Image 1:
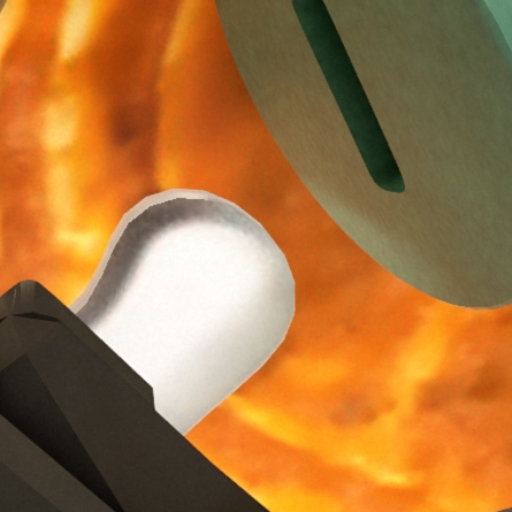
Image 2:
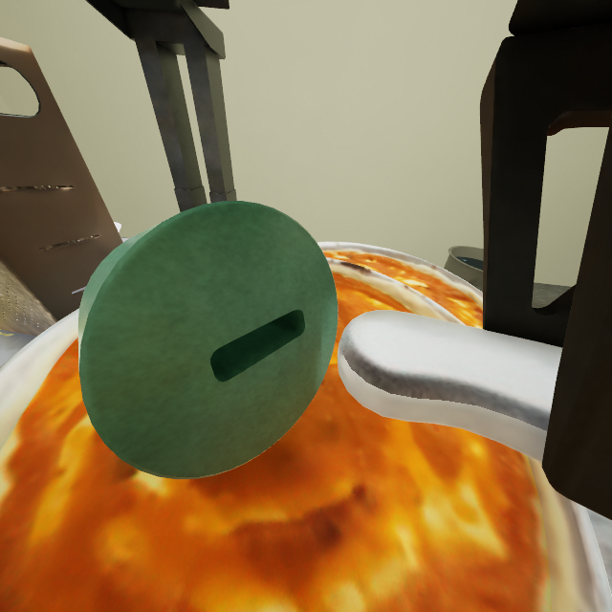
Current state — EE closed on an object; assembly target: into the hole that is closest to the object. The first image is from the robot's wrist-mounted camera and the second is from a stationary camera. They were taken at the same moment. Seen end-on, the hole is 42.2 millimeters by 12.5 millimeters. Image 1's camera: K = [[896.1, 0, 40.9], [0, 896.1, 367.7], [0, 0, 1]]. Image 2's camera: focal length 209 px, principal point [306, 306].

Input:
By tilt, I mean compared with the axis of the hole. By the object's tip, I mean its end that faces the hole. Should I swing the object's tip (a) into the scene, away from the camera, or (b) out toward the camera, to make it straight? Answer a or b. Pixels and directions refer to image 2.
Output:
a

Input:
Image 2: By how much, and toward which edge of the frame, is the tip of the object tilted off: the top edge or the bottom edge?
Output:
2° toward the top edge

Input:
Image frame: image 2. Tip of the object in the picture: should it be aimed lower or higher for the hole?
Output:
lower

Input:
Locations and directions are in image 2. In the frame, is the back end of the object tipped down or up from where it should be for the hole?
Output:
down

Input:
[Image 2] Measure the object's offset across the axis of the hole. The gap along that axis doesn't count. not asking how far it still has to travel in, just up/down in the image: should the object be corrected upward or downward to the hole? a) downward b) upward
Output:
a

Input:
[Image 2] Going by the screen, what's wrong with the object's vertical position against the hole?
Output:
It's high

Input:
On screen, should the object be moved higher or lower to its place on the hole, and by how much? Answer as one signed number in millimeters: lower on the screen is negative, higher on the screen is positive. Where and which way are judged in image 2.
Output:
-10.2 mm

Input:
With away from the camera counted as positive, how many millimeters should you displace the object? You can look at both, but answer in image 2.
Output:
-9.0 mm
